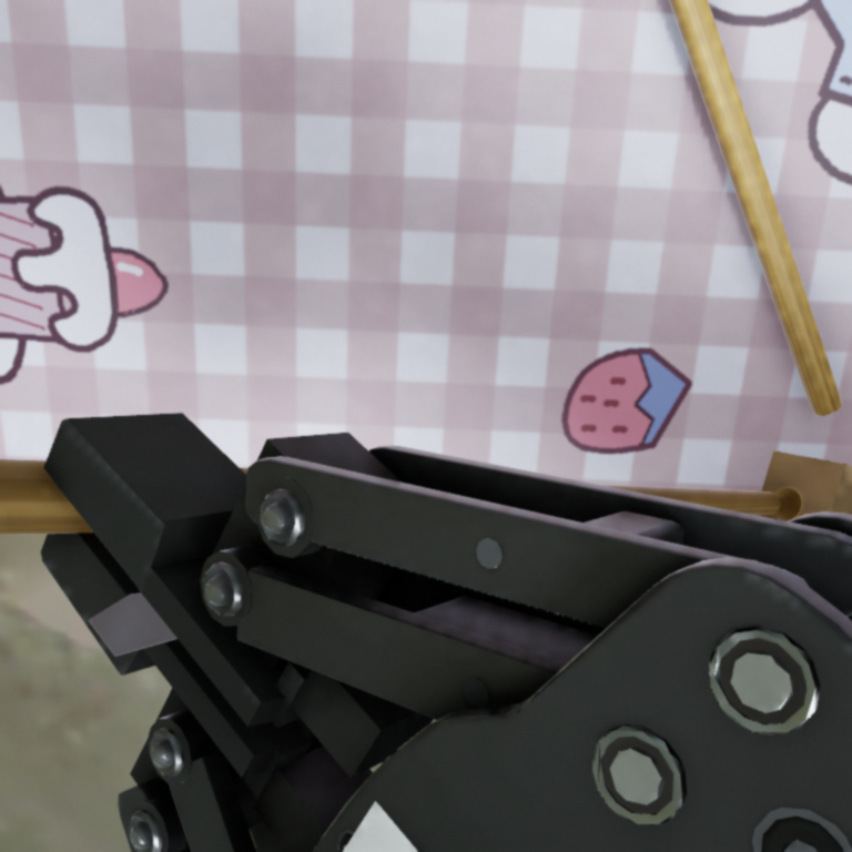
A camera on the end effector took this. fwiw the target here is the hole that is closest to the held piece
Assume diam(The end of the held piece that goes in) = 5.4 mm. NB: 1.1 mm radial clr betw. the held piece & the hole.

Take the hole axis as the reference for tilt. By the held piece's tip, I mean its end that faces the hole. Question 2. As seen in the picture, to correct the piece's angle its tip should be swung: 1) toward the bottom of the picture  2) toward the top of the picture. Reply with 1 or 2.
1
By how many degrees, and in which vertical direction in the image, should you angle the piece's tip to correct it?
11° down
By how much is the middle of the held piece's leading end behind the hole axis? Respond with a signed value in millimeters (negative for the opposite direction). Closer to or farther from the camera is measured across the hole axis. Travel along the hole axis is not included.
1.5
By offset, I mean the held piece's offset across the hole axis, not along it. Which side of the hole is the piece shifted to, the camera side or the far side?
The far side, 1.5 mm.
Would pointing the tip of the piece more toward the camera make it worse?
No
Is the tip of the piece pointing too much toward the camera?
No
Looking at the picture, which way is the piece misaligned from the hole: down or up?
Down
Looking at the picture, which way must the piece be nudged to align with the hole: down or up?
Up
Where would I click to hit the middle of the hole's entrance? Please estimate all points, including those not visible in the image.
(785, 504)
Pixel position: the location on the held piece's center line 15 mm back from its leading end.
(739, 502)
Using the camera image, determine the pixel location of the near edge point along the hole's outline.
(799, 510)
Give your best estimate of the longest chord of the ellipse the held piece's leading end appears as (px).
22
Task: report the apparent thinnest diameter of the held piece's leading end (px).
21
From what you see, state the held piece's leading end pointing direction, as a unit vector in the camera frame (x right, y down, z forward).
[0.72, 0.06, 0.69]
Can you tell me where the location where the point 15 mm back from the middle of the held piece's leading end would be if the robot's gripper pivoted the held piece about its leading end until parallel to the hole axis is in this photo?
(736, 486)
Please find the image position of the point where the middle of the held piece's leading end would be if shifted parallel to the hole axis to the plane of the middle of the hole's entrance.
(778, 505)
